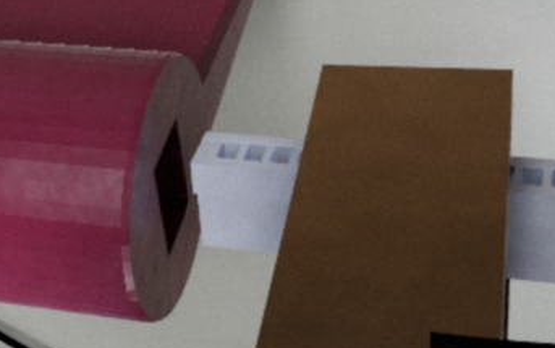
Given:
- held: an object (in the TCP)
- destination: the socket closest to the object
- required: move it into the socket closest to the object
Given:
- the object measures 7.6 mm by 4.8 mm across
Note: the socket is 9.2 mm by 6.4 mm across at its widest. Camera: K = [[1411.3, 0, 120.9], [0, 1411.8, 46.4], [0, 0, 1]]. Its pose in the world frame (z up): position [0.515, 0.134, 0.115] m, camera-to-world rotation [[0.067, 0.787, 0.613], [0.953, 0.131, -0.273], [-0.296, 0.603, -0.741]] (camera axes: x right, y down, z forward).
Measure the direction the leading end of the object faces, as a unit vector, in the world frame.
[0.09, -1.00, 0.00]
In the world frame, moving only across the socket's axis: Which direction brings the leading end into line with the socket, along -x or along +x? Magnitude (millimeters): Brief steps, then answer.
Move toward the bottom of the picture ≈ 0.2 mm, along [0.72, 0.06, 0.70]
Move to the far side ≈ 1.8 mm, along [0.69, 0.06, -0.72]
x: 0.2 × 0.72 + 1.8 × 0.69 = 1.4 mm
Answer: +x, 1.4 mm
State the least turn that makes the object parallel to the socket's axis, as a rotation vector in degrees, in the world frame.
[0, 0, 0]
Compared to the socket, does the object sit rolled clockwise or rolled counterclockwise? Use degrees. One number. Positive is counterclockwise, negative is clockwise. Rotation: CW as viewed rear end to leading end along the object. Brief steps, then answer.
Across its leading end, its midline runs from x=196, y=145 to x=204, y=228
Matched to the socket, that would run from x=194, y=150 to x=206, y=223
So it's rolled about 9° clockwise
Answer: -9
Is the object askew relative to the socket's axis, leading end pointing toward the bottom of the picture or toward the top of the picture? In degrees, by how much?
0°
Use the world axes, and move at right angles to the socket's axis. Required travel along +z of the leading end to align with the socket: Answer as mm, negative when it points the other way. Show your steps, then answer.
Move toward the bottom of the picture ≈ 0.2 mm, along [0.72, 0.06, 0.70]
Move to the far side ≈ 1.8 mm, along [0.69, 0.06, -0.72]
z: 0.2 × 0.7 + 1.8 × -0.72 = -1.2 mm
Answer: -1.2
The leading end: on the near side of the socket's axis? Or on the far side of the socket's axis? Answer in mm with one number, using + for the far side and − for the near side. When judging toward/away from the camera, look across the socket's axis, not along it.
-1.8
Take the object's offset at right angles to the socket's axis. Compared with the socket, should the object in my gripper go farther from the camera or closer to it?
It should go farther from the camera.
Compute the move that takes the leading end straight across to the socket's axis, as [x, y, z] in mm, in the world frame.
[1.4, 0.1, -1.2]
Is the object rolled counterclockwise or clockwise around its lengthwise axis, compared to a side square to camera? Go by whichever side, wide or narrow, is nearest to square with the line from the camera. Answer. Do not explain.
Counterclockwise
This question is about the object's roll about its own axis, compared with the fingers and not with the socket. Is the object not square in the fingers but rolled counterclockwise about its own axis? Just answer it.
No
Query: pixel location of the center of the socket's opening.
x=172, y=187
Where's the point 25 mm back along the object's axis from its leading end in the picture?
x=537, y=219
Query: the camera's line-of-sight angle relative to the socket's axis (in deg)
74°
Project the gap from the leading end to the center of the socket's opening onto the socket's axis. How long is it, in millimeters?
2.8 mm
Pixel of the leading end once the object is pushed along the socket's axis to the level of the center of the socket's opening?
x=165, y=184
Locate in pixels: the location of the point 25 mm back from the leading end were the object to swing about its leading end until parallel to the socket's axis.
x=536, y=222
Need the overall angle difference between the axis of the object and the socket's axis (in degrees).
0°
